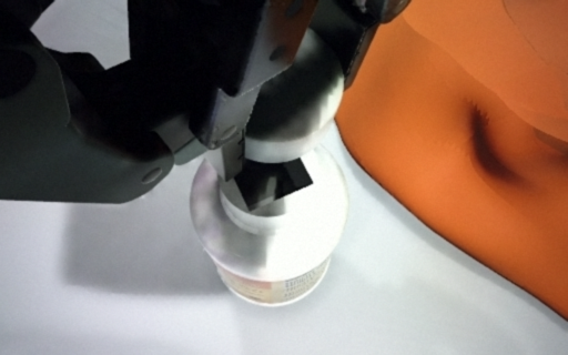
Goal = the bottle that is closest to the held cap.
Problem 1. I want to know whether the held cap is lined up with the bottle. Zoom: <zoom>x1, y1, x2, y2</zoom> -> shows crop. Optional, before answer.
<zoom>160, 10, 500, 350</zoom>
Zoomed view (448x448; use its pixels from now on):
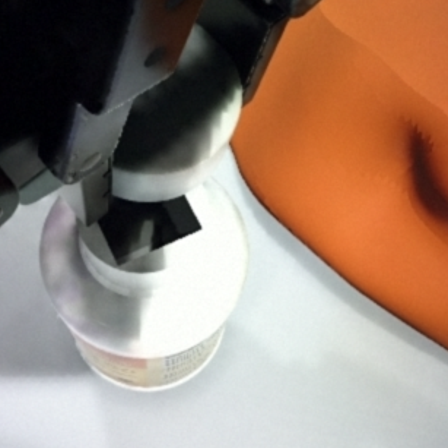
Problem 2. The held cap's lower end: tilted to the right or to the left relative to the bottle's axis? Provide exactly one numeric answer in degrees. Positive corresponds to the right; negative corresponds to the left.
-4.2
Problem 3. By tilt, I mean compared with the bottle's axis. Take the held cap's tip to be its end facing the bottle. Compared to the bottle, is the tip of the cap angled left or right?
Left.
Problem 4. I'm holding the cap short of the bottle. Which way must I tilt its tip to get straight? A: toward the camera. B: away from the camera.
A
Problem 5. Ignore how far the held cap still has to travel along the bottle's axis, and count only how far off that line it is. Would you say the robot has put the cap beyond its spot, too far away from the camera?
Yes
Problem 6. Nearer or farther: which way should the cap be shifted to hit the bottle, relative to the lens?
Nearer
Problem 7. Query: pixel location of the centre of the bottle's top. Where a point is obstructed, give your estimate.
(142, 209)
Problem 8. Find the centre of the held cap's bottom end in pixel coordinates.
(145, 122)
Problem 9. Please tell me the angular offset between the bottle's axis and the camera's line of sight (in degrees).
24.5
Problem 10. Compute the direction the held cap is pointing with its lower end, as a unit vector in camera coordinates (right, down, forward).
[-0.09, 0.32, 0.94]
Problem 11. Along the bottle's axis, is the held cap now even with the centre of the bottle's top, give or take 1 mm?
No
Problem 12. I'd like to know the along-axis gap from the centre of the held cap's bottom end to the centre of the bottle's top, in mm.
7.0
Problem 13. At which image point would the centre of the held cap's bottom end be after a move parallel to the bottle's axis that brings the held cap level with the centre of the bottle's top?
(146, 138)
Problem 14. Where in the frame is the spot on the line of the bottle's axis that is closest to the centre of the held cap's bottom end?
(141, 196)
